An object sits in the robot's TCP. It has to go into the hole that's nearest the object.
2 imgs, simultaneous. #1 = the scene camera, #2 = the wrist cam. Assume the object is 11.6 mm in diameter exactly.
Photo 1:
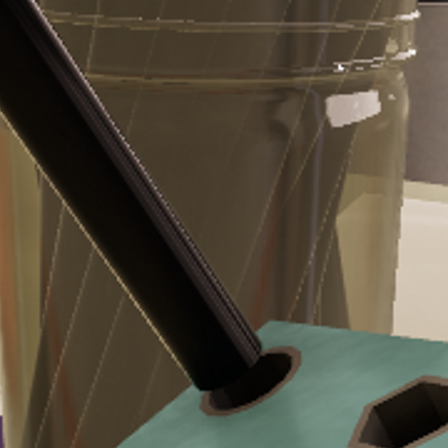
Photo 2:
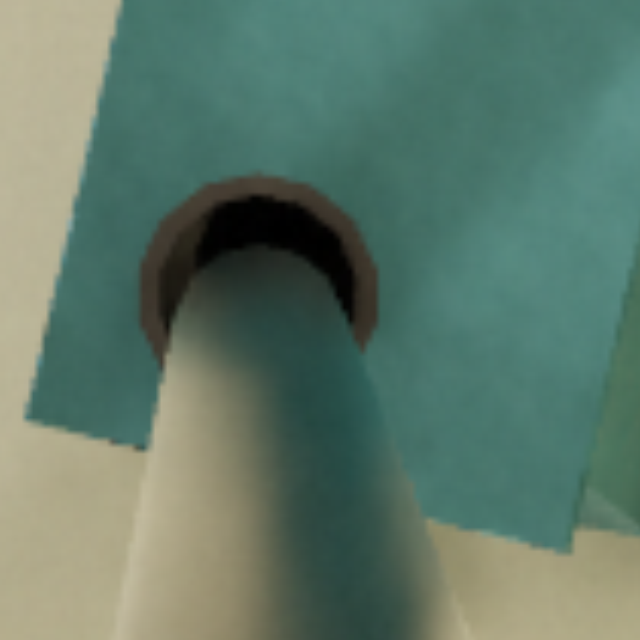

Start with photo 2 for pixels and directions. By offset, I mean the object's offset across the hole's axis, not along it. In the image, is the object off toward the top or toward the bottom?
Bottom
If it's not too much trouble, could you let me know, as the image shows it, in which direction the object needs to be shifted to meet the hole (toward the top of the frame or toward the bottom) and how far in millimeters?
Toward the top of the frame, 2.1 mm
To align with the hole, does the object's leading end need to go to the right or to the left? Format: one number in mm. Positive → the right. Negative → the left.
-0.4
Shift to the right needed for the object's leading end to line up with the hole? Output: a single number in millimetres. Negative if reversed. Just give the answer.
-0.4
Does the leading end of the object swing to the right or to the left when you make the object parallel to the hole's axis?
right
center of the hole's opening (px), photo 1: (250, 380)
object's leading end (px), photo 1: (228, 364)
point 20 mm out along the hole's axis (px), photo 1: (182, 264)
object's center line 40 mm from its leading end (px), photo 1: (68, 131)
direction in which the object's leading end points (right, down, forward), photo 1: [0.51, 0.77, 0.39]
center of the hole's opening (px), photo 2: (257, 295)
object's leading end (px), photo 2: (259, 330)
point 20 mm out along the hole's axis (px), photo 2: (235, 318)
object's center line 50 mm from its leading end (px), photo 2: (266, 408)
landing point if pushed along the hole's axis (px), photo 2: (263, 326)
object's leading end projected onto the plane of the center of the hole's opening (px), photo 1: (238, 382)
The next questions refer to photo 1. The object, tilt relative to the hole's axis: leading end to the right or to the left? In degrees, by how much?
right, 3.6 degrees
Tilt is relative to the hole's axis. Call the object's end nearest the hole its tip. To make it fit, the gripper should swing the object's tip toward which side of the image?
Left
